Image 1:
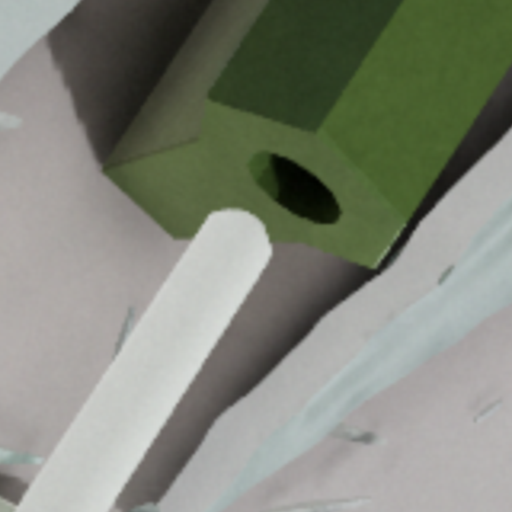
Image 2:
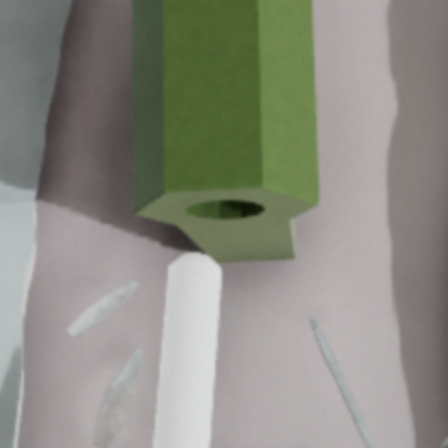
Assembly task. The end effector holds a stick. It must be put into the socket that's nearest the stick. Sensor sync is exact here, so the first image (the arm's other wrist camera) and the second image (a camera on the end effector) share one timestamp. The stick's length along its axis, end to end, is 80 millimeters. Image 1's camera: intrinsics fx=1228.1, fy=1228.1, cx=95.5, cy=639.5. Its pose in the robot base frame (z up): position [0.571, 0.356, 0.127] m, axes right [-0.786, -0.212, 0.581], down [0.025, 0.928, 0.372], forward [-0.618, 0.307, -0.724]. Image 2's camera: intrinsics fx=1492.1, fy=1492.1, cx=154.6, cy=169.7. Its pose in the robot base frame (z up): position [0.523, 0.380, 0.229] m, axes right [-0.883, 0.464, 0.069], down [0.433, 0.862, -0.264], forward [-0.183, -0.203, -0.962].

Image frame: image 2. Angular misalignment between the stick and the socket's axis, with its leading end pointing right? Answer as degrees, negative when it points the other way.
5
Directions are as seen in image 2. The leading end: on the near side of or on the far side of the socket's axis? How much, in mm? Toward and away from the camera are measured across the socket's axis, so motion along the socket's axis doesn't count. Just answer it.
near side, 3 mm
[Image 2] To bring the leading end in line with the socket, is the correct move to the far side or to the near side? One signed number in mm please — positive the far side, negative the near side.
3
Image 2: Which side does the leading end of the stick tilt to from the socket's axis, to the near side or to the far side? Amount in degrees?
far side, 8 deg
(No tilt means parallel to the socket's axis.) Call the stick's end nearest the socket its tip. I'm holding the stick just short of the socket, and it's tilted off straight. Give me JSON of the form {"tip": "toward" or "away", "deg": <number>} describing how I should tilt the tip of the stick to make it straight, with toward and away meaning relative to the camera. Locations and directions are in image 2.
{"tip": "toward", "deg": 8}
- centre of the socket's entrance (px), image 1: (293, 188)
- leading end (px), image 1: (247, 225)
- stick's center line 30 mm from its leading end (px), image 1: (78, 485)
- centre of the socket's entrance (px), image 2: (225, 209)
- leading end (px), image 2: (196, 257)
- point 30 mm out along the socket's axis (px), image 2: (229, 435)
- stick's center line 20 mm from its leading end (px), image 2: (184, 406)
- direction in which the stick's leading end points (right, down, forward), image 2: [0.08, -0.91, 0.40]
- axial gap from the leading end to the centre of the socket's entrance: 7 mm
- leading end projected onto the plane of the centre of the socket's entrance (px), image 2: (195, 205)
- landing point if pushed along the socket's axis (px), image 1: (289, 161)
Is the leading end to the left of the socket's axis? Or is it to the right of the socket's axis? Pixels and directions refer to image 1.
left
